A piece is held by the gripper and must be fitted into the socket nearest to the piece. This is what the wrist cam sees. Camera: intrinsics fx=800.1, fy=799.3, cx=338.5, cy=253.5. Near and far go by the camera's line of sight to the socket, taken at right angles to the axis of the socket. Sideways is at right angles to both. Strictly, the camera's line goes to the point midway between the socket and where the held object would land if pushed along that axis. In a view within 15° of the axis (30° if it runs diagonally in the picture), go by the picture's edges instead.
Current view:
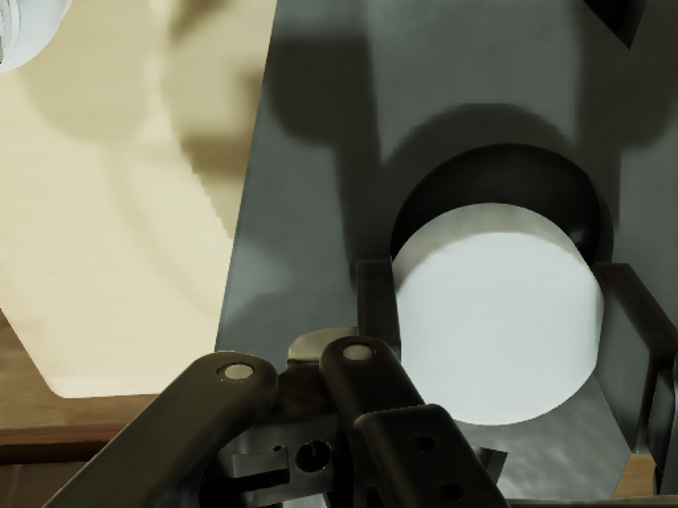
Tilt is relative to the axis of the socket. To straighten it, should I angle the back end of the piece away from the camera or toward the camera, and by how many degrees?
Away from the camera, 2 degrees
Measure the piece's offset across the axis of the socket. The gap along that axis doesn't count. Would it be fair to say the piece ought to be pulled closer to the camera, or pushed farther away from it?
pulled
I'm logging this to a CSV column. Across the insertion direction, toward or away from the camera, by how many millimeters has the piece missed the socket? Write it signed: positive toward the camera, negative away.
-8.7
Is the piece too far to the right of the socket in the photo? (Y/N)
N
